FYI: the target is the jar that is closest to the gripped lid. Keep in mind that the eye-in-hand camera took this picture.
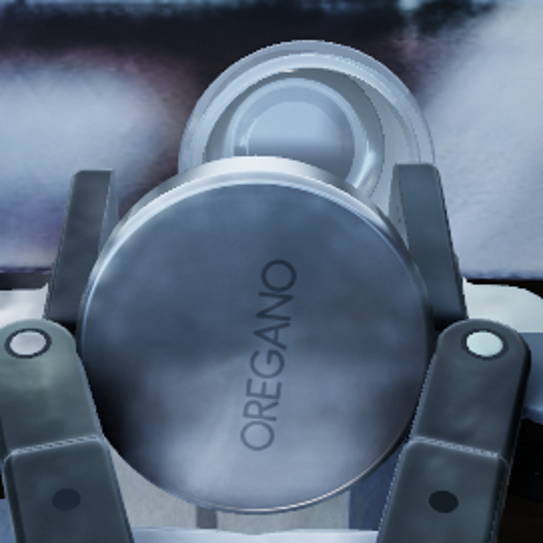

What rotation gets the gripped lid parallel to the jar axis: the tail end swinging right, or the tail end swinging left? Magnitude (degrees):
0°

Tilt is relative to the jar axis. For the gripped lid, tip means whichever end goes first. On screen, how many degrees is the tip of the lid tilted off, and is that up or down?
5°, up

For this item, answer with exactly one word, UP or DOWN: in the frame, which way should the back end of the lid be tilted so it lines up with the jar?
UP

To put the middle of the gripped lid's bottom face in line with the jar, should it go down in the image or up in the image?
Up

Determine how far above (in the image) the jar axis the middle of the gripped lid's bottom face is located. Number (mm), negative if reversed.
-16.3

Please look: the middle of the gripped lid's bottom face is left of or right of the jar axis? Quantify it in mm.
Left, 8.4 mm

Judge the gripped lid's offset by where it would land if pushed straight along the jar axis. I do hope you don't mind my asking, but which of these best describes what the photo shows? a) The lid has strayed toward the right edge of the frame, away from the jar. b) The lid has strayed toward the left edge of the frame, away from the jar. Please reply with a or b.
b
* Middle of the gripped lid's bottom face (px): (254, 321)
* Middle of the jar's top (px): (309, 178)
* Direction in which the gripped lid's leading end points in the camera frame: [0.03, -0.28, 0.96]
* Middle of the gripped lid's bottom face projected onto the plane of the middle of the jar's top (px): (254, 281)
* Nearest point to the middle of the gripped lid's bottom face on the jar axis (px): (320, 199)
